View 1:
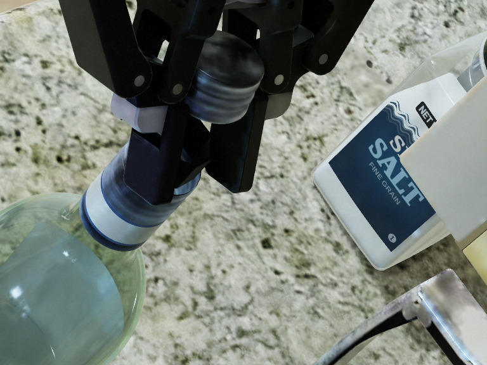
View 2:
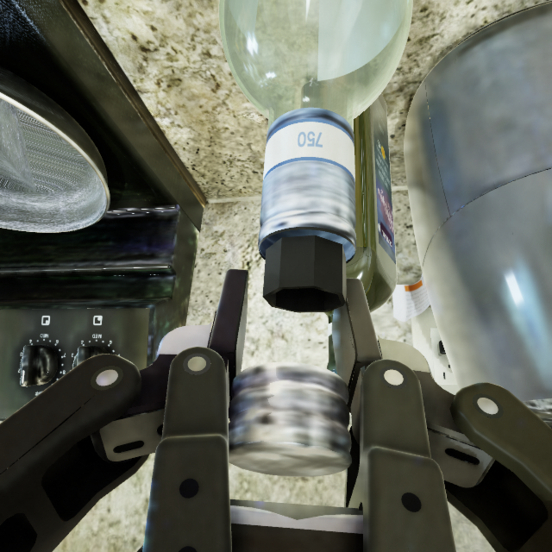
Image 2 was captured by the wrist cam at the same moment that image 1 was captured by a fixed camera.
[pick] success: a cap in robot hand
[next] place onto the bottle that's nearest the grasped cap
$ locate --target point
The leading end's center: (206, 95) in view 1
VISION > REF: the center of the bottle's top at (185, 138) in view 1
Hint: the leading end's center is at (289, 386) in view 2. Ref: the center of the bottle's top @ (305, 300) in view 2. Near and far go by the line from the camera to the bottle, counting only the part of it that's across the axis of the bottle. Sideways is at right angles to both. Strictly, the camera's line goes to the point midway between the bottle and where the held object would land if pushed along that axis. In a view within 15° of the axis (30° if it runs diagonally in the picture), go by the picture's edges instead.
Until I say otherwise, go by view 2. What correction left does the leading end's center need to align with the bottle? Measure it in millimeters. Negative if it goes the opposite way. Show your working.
Leading end at (289, 386), bottle at (305, 300)
Gap along the axis ≈ 24.5 mm
Pushed straight on, it lands at (293, 296)
Its miss has a component of 11.6 px left
Scale that way ≈ 3.54 px/mm
Offset = 11.6 / 3.54 = 3.3 mm
Final answer: -3.3

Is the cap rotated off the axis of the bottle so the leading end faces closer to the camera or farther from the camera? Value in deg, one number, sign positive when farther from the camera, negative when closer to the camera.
+16

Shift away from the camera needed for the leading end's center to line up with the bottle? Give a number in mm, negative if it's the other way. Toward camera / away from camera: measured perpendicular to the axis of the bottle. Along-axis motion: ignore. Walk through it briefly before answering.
View 2: leading end at (289, 386), bottle at (305, 300)
View 1: leading end at (206, 95), bottle at (185, 138)
Let g be the gap along the axis, d the offset away from view 2's camera, and s the offset to the right in view 2
s ≈ -3.3 mm
In view 2 it looks 22.2 mm out along the axis: 0.95 g + 0.32 d = 22.2
In view 1 it looks -4.2 mm across the axis (right is positive): 0.88 d + 0.47 s = -4.2
Solving: g = 24.4 mm, d = -3.0 mm
Final answer: +3.0
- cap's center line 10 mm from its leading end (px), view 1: (216, 74)
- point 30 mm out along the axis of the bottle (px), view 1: (225, 93)
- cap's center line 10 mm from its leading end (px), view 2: (288, 426)
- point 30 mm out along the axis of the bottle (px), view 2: (301, 410)
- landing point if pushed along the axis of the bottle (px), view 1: (174, 132)

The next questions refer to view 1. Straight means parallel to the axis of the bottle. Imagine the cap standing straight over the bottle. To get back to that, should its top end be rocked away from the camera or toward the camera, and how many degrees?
Toward the camera, 8 degrees.

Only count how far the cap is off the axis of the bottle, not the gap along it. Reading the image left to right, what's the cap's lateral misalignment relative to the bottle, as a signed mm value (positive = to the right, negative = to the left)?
-4.3 mm

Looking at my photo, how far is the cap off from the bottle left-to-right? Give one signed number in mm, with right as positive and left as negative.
-4.3 mm
